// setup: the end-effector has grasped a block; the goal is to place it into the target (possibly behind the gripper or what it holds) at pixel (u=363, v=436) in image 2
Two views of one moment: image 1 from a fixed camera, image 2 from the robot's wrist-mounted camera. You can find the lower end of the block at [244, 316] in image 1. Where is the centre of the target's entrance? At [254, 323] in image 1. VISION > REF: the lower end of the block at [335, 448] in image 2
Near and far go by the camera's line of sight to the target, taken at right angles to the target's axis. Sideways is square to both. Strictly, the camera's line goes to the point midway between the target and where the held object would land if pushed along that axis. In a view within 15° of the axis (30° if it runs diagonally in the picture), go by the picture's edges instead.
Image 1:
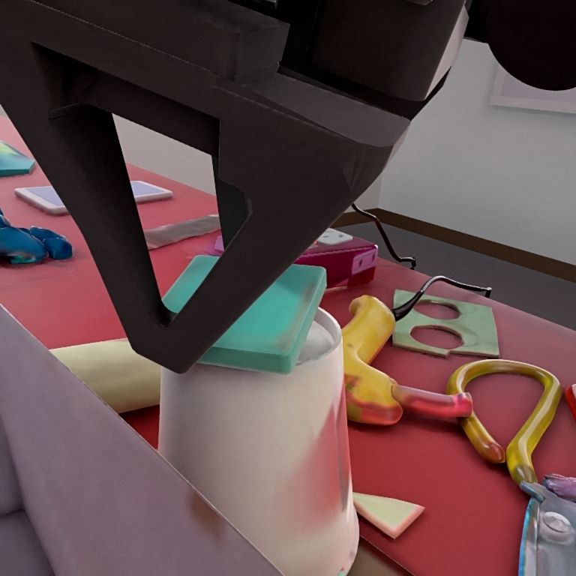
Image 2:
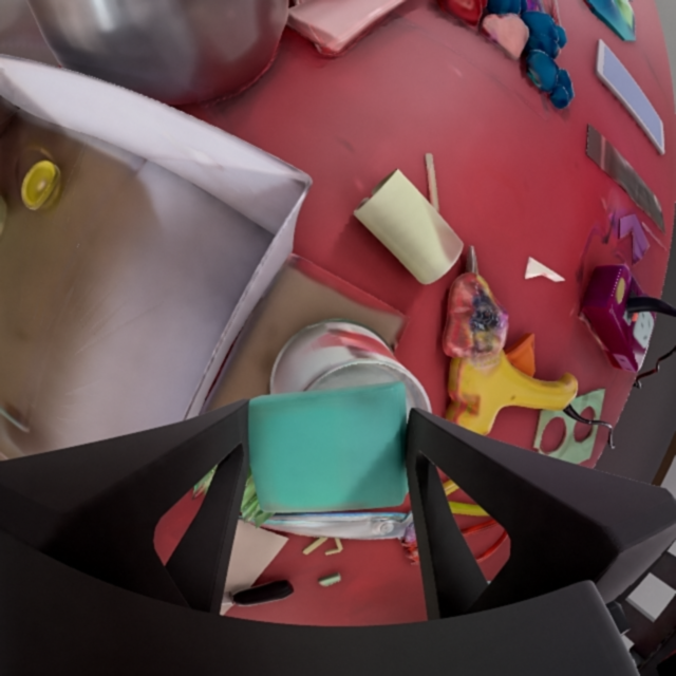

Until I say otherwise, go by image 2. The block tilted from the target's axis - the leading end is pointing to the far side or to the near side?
Far side

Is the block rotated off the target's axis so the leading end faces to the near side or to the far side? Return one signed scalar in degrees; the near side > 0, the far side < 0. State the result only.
-5

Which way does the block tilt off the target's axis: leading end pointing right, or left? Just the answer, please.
Right

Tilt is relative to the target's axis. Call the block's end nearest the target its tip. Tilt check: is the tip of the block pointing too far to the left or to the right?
right

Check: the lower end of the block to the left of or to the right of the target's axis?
Left

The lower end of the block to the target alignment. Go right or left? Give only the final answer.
Right

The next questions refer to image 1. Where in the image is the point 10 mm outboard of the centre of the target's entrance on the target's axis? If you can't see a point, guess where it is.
[256, 292]

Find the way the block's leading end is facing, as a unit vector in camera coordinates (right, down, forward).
[-0.02, 0.86, 0.51]

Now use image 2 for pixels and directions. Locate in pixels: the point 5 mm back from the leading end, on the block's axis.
[335, 455]

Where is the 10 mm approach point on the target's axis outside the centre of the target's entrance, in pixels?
[371, 448]

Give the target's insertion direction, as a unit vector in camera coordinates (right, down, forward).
[-0.19, -0.11, 0.98]

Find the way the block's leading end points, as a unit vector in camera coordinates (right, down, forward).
[-0.03, -0.10, 0.99]

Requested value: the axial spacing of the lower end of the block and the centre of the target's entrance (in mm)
7

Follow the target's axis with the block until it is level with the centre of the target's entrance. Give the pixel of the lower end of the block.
[331, 440]

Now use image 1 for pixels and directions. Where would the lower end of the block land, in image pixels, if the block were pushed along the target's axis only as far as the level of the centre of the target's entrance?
[243, 338]

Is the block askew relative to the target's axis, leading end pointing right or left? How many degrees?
4 degrees right

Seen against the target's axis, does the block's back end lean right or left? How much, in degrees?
4 degrees left

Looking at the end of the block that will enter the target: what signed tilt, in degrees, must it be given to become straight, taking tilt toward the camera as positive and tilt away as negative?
9°
